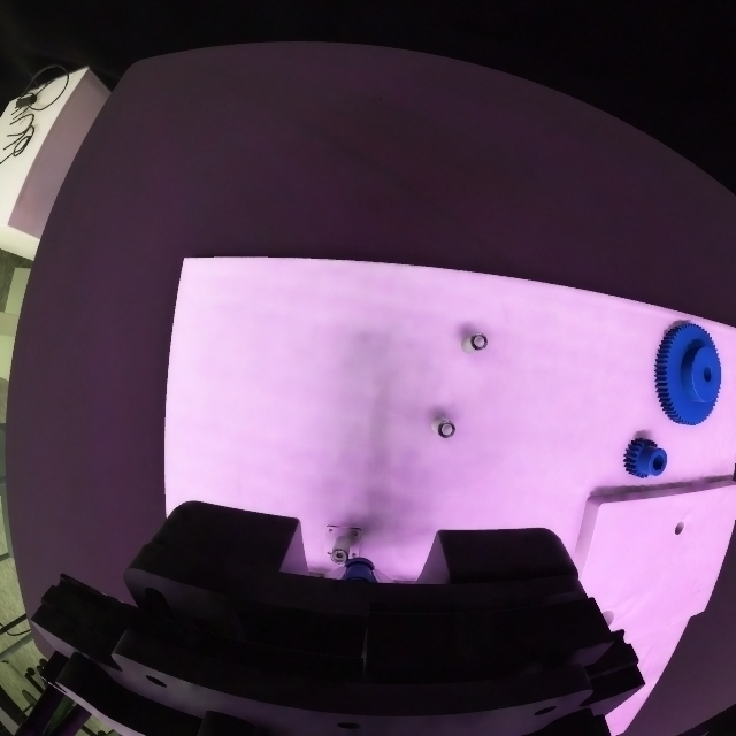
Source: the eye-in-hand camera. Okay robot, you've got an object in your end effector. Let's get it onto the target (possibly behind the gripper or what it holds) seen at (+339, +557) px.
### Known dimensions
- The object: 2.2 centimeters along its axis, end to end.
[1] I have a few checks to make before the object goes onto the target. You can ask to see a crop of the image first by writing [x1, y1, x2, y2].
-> [290, 500, 410, 620]
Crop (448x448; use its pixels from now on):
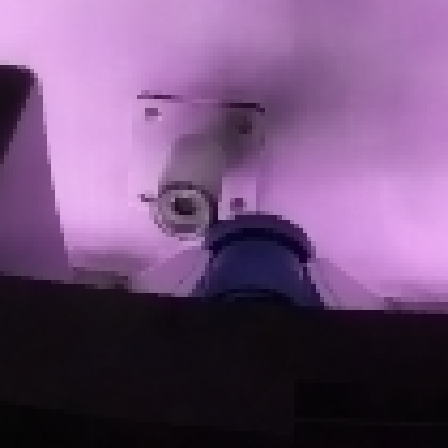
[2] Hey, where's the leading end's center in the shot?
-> [258, 255]
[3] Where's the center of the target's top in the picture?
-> [183, 212]
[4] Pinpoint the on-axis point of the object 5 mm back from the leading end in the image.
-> [256, 280]
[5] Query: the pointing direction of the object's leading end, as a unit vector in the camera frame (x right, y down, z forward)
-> [0.02, -0.10, 1.00]
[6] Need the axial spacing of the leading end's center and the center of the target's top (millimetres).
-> 3.0
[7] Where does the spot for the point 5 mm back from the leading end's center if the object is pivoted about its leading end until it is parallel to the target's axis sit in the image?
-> [256, 275]
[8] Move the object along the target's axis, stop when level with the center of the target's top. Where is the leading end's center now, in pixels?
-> [259, 244]
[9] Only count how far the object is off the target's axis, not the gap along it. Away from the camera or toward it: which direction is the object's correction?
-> Toward the camera.
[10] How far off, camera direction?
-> 2.8 mm too far from the camera.
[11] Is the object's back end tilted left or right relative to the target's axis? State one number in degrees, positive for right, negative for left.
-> 1.5
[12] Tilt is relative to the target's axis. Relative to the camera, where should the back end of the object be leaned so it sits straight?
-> Toward the camera
